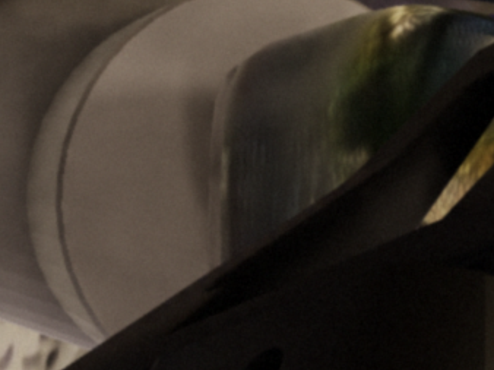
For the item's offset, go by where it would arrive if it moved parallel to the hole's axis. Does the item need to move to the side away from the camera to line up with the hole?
Yes
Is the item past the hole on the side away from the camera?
No
